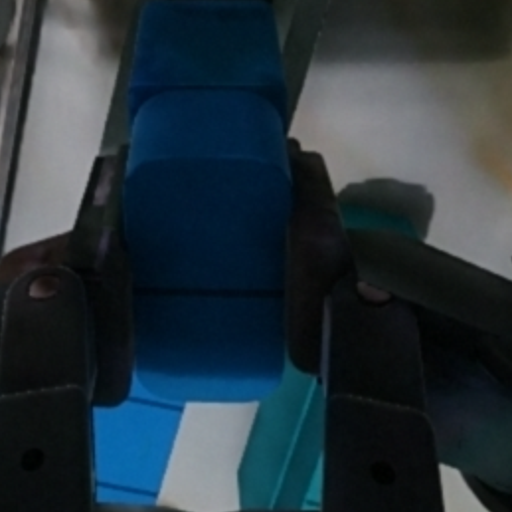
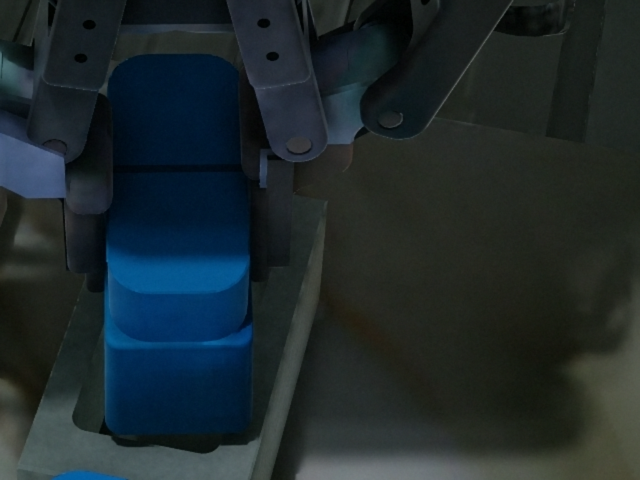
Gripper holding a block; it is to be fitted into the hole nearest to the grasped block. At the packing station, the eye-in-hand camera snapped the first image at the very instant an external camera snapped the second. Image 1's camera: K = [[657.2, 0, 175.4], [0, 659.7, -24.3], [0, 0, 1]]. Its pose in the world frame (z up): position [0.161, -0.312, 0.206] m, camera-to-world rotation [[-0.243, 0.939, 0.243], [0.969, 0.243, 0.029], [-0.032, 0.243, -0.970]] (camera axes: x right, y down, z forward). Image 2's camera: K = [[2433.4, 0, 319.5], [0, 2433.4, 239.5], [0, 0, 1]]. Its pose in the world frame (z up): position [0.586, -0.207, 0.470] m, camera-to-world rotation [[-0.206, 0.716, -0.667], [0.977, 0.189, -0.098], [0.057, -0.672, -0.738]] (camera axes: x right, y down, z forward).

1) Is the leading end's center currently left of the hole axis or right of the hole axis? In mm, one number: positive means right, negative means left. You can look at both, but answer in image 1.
0

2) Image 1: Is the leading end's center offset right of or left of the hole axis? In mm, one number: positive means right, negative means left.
0

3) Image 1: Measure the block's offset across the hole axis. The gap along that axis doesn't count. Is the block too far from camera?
Yes

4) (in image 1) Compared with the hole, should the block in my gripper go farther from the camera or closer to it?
It should go closer to the camera.

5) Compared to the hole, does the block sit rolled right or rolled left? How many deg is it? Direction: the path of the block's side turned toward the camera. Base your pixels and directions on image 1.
left, 15°

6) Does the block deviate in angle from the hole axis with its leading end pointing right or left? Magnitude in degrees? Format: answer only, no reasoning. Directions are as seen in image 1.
right, 1°

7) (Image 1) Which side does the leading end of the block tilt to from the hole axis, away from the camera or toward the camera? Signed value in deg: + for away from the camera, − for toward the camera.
-9

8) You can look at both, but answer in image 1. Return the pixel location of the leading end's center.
(207, 111)

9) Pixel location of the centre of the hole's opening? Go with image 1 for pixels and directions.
(208, 84)

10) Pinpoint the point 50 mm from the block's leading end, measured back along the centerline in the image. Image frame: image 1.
(208, 264)

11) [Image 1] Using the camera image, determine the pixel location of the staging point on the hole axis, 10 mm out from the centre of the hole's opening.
(208, 100)

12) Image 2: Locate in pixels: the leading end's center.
(176, 310)

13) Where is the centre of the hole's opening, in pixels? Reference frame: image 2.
(177, 332)

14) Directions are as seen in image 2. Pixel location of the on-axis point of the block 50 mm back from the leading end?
(177, 186)

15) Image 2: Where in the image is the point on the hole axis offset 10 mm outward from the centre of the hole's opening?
(177, 304)

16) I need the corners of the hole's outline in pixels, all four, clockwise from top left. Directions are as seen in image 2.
(140, 217), (278, 243), (216, 456), (67, 427)

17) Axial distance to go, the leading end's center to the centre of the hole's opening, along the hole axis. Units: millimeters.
11 mm

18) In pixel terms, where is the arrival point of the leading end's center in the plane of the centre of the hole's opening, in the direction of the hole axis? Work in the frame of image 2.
(176, 340)

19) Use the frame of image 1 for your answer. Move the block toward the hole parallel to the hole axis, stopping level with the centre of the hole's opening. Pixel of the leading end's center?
(207, 93)

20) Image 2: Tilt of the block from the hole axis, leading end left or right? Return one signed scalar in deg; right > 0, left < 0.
1

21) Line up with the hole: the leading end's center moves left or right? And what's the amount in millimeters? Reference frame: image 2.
0 mm
